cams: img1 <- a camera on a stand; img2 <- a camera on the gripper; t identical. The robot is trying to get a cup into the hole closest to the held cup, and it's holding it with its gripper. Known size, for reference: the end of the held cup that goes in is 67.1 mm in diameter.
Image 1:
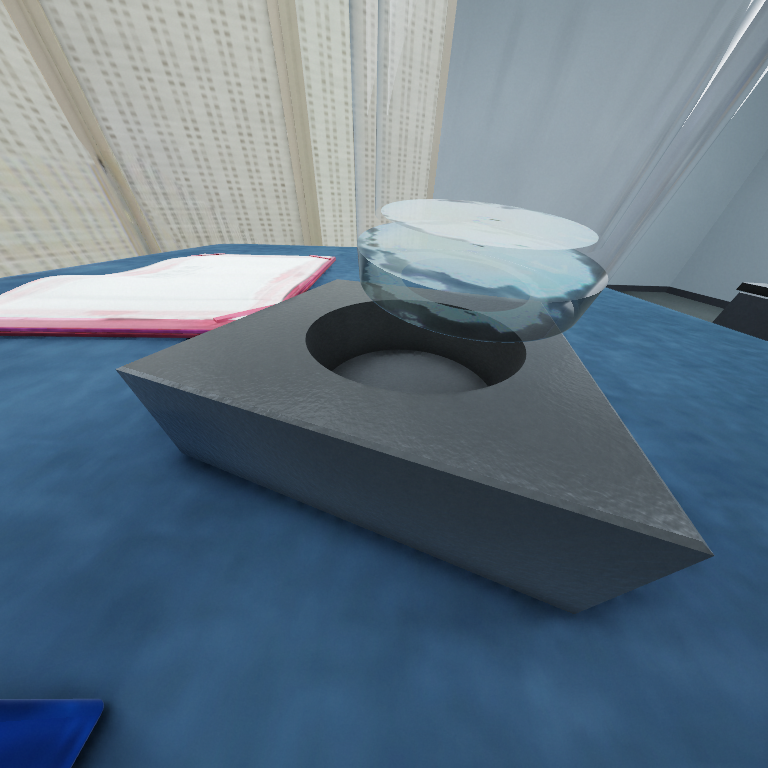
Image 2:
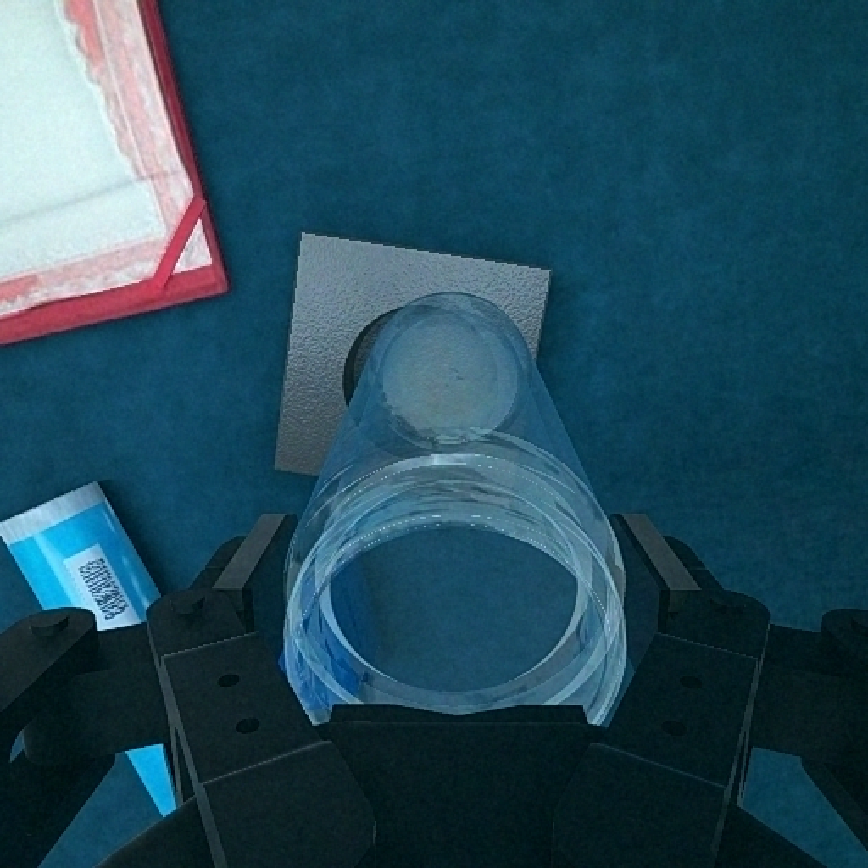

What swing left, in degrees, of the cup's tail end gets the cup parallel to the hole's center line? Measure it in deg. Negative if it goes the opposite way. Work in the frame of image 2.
+4
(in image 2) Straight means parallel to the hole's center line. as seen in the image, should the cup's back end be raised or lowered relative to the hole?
it should be raised.
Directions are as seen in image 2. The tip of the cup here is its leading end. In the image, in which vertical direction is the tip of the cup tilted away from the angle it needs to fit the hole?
Up
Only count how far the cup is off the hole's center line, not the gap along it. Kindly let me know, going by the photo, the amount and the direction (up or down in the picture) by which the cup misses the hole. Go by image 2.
Up, 8 mm
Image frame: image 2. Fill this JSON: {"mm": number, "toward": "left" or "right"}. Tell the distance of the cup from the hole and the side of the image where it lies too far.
{"mm": 14, "toward": "right"}
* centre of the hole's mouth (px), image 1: (412, 329)
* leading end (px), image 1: (462, 282)
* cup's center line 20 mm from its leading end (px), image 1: (485, 204)
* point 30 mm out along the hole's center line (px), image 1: (423, 221)
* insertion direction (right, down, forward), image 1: [-0.02, 0.81, 0.59]
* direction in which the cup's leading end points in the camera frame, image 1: [-0.05, 0.69, 0.72]
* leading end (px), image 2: (449, 369)
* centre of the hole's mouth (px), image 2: (419, 384)
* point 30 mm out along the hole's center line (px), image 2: (412, 393)
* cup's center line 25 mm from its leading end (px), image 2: (450, 387)
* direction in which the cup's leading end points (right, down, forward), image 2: [0.01, -0.35, 0.94]
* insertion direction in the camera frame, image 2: [0.08, -0.19, 0.98]
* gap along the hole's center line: 14 mm
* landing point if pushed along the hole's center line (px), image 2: (451, 366)
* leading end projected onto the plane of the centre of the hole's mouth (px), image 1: (453, 324)
